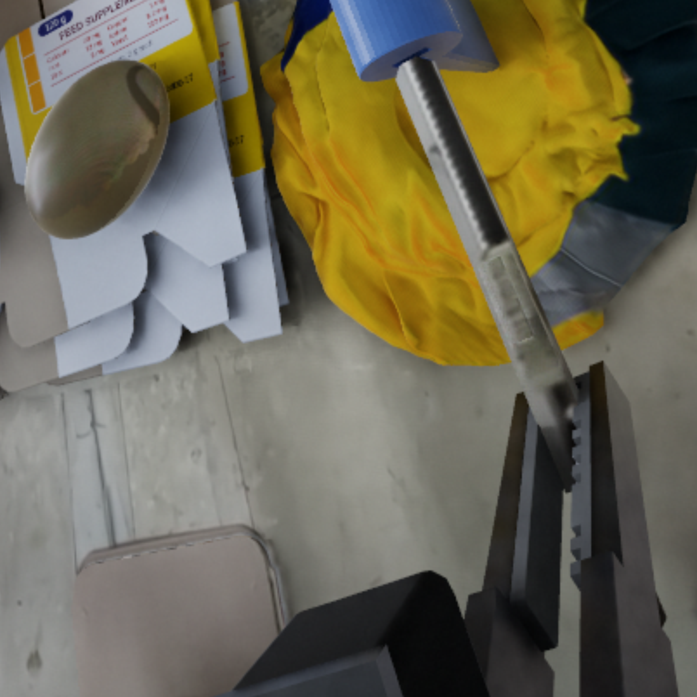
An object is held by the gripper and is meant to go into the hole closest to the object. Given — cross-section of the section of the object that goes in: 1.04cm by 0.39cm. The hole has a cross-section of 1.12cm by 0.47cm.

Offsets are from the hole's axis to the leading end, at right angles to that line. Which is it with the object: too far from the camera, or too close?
Too close to the camera, 7.5 mm.
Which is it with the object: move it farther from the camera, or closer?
Move it farther from the camera, 7.5 mm.
